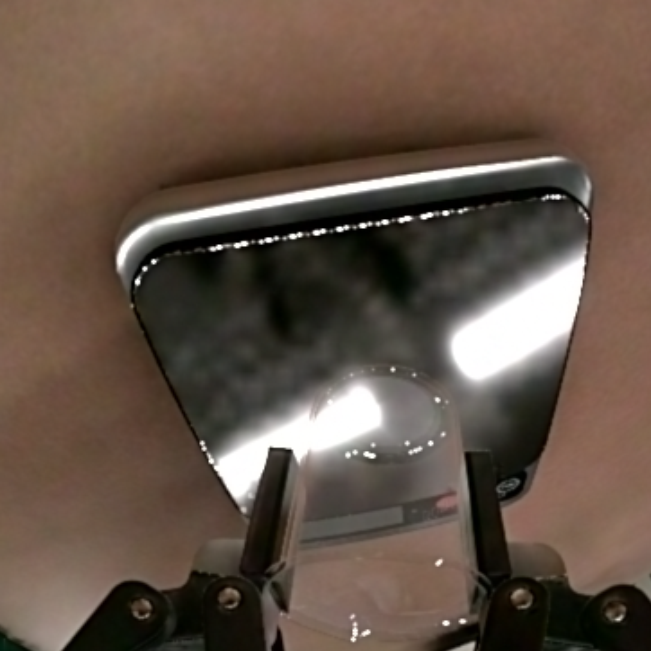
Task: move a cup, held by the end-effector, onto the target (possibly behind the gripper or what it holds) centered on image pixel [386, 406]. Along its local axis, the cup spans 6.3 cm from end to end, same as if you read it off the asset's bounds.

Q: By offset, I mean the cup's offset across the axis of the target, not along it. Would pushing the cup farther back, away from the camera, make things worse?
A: No
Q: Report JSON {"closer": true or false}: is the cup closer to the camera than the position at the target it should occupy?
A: {"closer": true}
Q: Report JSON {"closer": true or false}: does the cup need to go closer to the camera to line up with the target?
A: {"closer": false}
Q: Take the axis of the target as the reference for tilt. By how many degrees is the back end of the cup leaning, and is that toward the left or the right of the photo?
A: 12.2°, toward the left.
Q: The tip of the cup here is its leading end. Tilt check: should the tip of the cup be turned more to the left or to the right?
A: left
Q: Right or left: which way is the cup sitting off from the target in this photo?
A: left
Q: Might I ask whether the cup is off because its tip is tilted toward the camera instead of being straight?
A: No
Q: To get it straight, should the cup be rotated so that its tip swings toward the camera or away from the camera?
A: Toward the camera
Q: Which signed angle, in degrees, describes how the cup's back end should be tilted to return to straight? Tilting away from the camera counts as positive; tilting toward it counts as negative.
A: +7.2°
